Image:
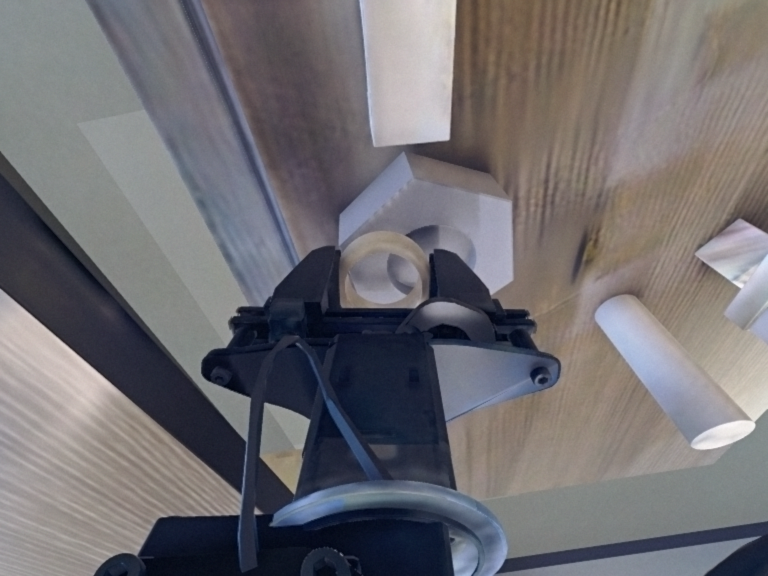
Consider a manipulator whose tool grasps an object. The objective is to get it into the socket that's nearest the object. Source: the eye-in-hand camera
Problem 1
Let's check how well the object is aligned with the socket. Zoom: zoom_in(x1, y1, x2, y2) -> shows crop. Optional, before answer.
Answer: zoom_in(200, 10, 570, 380)
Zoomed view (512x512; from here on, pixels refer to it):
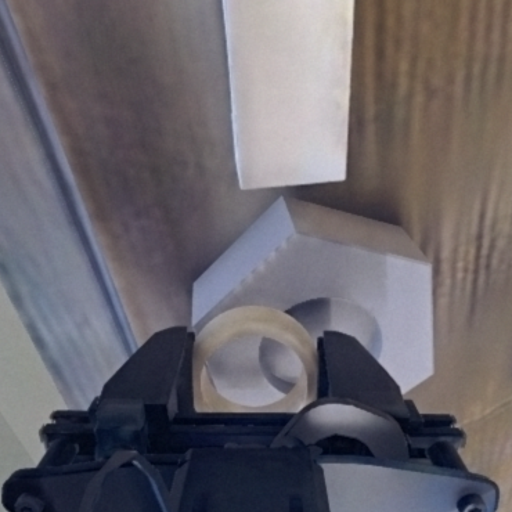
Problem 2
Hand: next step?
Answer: Swing the object's rear end 12.0 deg farther from the camera, pivoting on its leading end. Shift the object 2.30 cm right and 0.81 cm farther from the camera. Then push it straight in.
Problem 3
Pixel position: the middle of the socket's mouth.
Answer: (320, 352)
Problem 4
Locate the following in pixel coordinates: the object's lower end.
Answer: (253, 363)
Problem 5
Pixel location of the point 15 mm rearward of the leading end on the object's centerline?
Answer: (253, 384)
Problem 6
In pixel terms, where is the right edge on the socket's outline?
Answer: (382, 338)
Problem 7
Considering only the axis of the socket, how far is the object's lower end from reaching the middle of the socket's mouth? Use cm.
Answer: 0.84 cm
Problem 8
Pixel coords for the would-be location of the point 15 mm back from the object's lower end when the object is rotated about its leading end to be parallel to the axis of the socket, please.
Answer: (257, 392)
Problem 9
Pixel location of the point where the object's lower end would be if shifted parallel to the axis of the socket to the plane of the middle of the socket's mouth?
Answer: (251, 349)
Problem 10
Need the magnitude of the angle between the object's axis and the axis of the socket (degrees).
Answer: 12.2 deg
